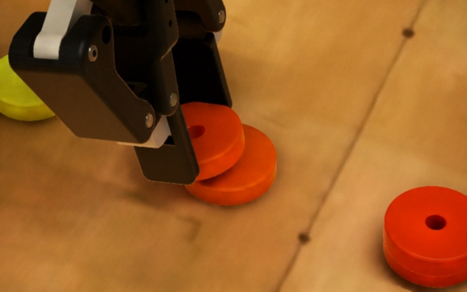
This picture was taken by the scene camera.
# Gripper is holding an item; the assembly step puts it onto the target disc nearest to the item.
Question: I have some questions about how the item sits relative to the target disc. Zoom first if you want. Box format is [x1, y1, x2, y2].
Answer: [70, 0, 350, 280]
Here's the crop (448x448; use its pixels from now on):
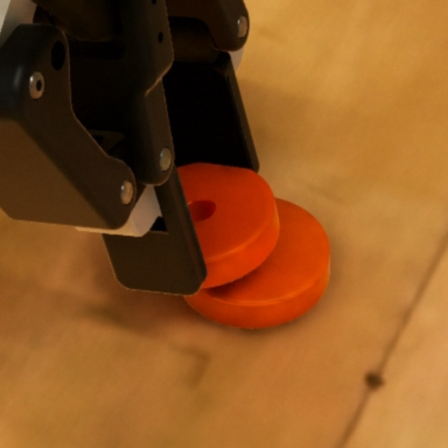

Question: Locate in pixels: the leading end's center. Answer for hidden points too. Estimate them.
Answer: (205,238)

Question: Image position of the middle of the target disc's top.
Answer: (252,247)

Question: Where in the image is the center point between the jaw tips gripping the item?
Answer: (193,232)

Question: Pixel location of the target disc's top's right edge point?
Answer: (330,245)

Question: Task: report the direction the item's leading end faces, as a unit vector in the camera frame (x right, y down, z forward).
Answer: [0.15, 0.73, 0.67]

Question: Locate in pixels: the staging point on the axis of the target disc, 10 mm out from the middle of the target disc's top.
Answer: (251,218)

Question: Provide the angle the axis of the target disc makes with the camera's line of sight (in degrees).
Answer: 45°

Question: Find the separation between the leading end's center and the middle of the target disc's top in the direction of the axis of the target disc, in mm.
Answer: 5.0 mm

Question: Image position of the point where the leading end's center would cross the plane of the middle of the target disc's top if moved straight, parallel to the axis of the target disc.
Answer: (206,252)

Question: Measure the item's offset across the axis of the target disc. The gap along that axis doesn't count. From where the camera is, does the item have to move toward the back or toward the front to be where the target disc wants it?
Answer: back

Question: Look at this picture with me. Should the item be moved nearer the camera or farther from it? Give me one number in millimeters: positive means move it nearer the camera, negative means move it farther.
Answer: -1.3 mm

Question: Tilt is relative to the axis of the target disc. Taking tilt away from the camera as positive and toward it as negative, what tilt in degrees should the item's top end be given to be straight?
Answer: -3°

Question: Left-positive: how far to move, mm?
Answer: -11.2 mm

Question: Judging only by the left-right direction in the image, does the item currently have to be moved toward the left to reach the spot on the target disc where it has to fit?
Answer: No

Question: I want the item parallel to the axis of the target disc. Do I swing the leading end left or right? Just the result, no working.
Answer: Left
